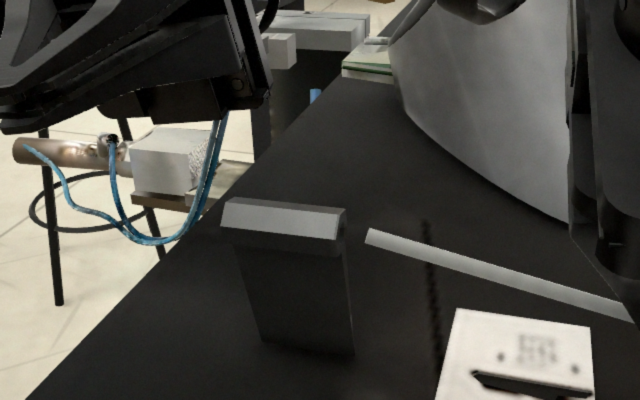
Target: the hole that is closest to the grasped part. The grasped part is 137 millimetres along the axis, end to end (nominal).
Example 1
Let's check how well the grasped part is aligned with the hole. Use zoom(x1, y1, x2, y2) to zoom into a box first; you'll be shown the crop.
zoom(300, 120, 480, 300)
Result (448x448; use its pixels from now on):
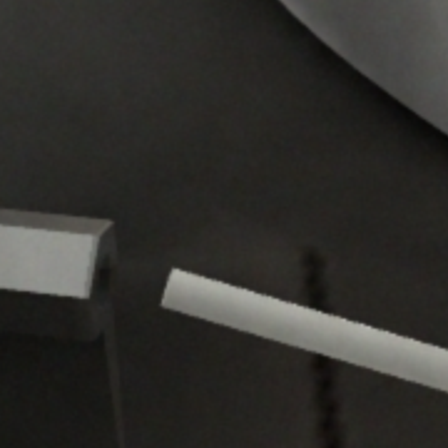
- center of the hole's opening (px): (103, 280)
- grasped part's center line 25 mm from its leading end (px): (387, 353)
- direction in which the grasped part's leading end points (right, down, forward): [-0.96, -0.29, 0.01]
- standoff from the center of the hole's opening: 7.1 mm
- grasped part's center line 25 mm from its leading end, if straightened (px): (400, 314)
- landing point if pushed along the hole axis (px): (103, 279)

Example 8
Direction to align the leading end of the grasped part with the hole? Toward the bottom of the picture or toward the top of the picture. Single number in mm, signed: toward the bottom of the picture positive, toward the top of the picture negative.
0.1

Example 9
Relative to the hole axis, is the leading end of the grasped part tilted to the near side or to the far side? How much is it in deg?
near side, 14°

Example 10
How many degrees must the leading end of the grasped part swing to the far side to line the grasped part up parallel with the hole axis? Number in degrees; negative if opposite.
14

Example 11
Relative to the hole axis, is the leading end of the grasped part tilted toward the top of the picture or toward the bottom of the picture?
up

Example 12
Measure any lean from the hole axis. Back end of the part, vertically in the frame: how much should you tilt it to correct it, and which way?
10°, up
